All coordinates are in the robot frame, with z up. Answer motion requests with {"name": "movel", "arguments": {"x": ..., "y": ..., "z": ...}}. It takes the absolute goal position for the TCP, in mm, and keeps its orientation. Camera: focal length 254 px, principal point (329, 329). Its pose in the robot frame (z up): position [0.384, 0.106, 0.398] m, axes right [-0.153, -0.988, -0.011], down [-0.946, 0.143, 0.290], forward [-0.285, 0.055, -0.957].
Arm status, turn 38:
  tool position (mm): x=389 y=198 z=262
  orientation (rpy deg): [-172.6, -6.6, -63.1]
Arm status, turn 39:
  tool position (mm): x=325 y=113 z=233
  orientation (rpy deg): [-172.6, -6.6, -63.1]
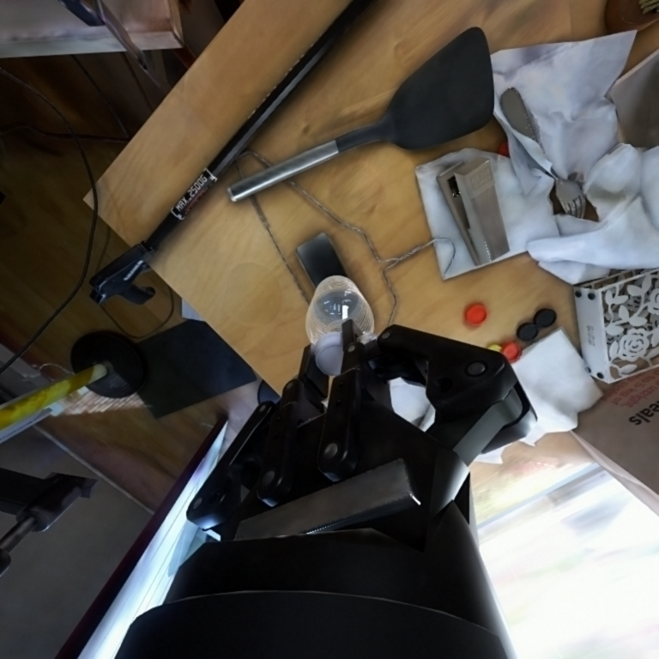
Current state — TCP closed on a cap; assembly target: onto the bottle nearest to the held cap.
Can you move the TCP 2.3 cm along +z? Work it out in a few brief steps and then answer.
Now at x=325 y=113 z=233
Move by x=0 y=0 z=23
x: 325 + 0 = 325
y: 113 + 0 = 113
z: 233 + 23 = 256
Answer: {"name": "movel", "arguments": {"x": 325, "y": 113, "z": 256}}

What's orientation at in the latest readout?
[-172.6, -6.6, -63.1]

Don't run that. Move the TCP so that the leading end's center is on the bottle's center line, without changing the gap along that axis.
{"name": "movel", "arguments": {"x": 324, "y": 109, "z": 233}}
